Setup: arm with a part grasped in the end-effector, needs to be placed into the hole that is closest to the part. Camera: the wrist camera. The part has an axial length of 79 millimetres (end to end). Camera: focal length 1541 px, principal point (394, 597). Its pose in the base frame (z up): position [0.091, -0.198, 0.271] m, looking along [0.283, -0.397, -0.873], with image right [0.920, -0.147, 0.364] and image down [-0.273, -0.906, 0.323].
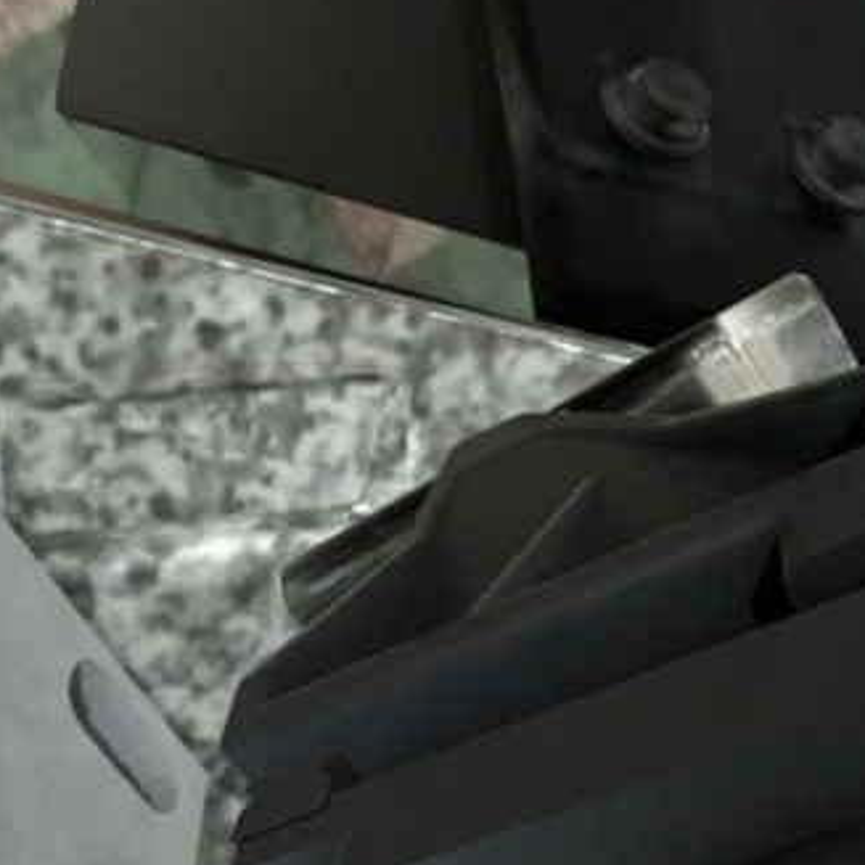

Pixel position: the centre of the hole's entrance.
(126, 737)
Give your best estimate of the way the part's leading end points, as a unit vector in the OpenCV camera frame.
[-0.84, 0.47, 0.27]
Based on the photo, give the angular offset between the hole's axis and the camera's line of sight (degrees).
64°
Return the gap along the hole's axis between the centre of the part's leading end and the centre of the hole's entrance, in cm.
3.49 cm
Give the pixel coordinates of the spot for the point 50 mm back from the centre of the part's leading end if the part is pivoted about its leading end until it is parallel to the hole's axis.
(653, 485)
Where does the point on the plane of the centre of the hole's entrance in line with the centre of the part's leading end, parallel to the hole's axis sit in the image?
(114, 730)
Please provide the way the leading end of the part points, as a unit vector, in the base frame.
[-0.83, -0.41, -0.39]
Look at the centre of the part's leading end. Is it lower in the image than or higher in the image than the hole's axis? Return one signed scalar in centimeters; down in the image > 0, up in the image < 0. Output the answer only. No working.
-0.16
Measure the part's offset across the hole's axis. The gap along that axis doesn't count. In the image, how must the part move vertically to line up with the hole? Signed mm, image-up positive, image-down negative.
-1.6 mm
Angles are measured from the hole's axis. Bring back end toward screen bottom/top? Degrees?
Toward screen bottom, 5°
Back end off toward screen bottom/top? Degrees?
Toward screen top, 5°
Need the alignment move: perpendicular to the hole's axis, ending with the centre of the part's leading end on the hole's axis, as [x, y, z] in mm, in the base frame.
[1.5, -2.2, -1.2]
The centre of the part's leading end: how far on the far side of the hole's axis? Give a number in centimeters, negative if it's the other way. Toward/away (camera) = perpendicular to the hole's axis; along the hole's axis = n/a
-0.25
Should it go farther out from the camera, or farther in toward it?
Farther out from the camera, 2.5 mm.
